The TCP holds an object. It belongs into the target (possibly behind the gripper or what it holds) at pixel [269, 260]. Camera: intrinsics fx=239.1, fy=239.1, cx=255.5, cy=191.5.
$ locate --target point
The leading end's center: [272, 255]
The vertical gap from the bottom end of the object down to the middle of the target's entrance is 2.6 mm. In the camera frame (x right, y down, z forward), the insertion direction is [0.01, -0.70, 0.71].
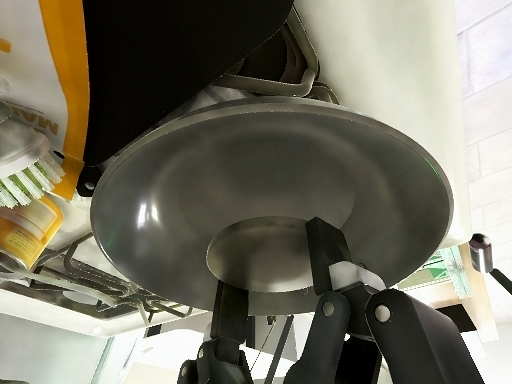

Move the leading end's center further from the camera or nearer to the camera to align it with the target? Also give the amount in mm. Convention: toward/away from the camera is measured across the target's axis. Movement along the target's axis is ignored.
further, 9.5 mm
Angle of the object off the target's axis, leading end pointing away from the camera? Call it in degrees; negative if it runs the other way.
0
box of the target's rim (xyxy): [97, 112, 446, 315]
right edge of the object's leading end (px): [336, 254]
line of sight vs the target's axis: 61°
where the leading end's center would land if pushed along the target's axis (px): [271, 252]
